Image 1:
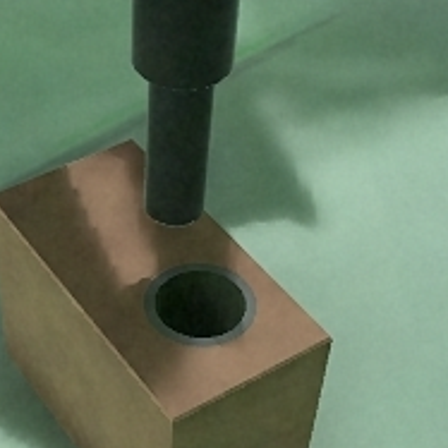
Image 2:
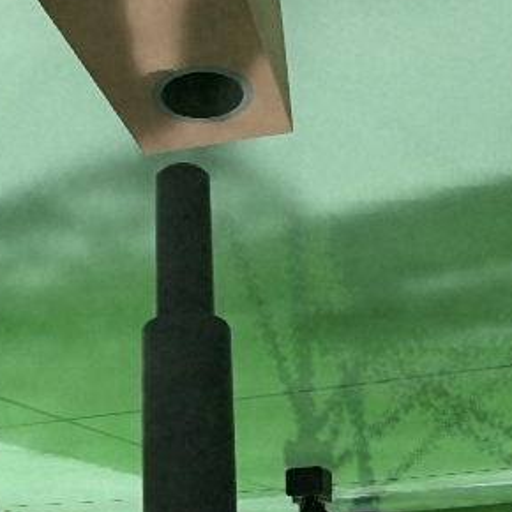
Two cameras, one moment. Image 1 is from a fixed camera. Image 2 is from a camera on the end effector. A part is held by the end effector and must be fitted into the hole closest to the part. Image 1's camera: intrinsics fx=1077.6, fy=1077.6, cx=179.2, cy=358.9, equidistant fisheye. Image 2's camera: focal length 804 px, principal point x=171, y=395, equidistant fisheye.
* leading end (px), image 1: x=174, y=209
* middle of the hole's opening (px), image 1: x=200, y=303
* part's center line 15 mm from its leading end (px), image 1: x=179, y=116
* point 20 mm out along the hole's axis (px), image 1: x=208, y=193
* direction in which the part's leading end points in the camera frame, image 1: [-0.04, 0.64, 0.77]
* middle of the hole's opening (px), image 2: x=202, y=95
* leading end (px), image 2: x=182, y=174
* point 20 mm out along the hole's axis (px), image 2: x=205, y=210
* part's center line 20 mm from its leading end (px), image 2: x=185, y=306
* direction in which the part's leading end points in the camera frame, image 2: [-0.02, -0.97, 0.23]
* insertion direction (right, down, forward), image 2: [-0.01, -0.97, 0.24]
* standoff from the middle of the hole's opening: 16 mm
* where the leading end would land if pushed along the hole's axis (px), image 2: x=180, y=85
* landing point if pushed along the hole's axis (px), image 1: x=171, y=293
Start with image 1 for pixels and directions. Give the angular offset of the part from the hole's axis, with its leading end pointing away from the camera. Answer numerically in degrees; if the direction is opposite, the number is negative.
0
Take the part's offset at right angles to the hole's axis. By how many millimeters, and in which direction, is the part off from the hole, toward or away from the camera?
2 mm away from the camera
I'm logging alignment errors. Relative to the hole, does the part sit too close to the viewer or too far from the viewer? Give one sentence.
It sits too far from the viewer.
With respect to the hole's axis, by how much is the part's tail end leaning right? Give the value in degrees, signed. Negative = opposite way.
1
